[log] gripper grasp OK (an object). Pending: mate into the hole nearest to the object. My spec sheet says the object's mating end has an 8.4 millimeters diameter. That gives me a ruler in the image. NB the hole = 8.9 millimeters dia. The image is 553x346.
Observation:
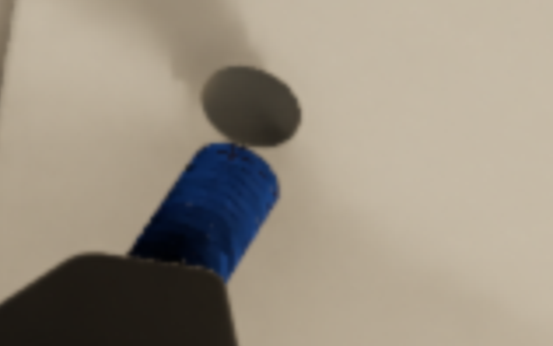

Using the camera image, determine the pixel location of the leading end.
(234, 178)
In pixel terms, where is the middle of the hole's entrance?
(250, 108)
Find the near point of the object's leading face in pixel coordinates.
(249, 146)
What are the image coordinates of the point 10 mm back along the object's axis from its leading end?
(190, 249)
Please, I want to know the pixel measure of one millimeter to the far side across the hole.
8.4
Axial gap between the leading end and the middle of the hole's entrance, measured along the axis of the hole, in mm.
6.1 mm
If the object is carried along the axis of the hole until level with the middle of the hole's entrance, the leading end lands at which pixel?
(253, 134)
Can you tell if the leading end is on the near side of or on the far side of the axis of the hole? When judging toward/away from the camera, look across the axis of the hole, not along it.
far side
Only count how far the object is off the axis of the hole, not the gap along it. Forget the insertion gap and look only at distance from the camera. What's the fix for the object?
Move it toward the camera.
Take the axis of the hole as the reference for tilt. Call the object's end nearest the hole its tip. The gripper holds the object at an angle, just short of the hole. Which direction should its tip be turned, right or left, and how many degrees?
Left, 7 degrees
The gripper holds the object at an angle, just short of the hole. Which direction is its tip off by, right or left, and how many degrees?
Right, 7 degrees
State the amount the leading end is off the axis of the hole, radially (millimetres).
3.0 mm
